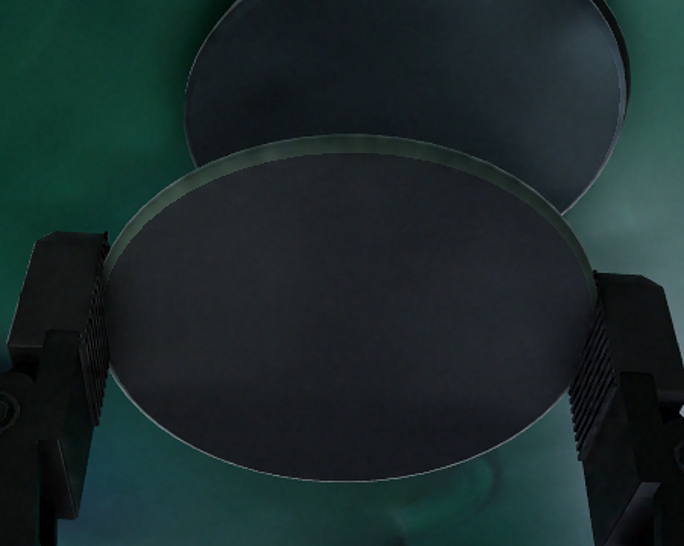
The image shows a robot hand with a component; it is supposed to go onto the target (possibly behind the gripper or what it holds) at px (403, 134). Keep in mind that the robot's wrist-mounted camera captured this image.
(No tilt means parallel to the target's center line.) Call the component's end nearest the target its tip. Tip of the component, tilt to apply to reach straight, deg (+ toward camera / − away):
5°

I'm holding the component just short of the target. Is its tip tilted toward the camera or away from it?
Away from the camera.

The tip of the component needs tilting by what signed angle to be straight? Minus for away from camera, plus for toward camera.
+5°

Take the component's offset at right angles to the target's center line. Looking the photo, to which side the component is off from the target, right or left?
Left

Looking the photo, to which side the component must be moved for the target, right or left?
Right

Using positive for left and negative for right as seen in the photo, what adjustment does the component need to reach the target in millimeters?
-9.4 mm

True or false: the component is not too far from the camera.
False

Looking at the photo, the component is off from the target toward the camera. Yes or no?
No

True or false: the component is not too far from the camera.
False
